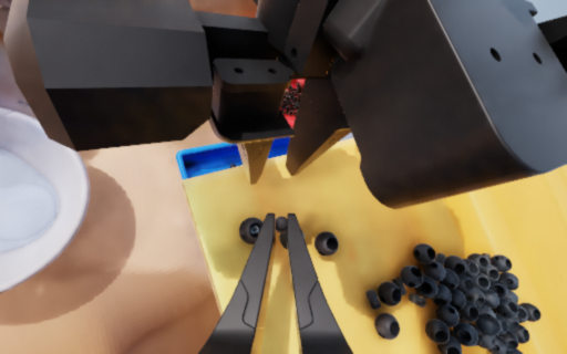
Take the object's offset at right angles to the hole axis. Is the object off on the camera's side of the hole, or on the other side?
the other side

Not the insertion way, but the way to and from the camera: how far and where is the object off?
8.5 mm too far from the camera

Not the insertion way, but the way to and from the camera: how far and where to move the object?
8.5 mm closer to the camera

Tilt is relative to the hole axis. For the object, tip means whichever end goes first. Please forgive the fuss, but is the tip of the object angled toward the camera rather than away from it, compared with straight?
No

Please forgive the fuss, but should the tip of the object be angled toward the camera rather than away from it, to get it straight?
Yes

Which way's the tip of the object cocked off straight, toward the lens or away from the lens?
Away

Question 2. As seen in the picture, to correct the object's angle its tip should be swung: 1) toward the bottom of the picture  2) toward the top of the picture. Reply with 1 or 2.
2

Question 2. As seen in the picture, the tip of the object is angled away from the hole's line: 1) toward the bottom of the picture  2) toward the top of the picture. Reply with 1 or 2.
1

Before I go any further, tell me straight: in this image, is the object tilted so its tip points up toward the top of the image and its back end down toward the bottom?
No
